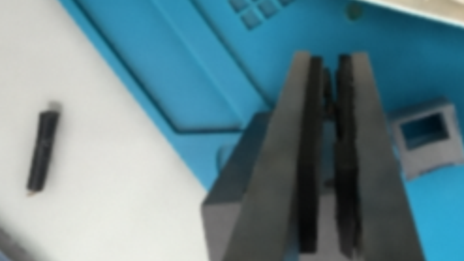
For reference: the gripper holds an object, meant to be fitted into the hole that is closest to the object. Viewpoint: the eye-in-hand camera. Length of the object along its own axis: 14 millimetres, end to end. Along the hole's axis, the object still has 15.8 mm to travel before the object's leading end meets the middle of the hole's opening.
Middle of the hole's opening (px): [336, 182]
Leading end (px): [331, 121]
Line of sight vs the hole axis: 65°
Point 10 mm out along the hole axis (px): [332, 145]
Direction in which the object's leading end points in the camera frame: [0.11, 0.98, 0.19]
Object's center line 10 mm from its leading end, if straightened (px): [326, 83]
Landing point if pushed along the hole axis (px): [338, 179]

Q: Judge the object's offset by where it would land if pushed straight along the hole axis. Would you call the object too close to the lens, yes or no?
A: No
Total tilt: 0°
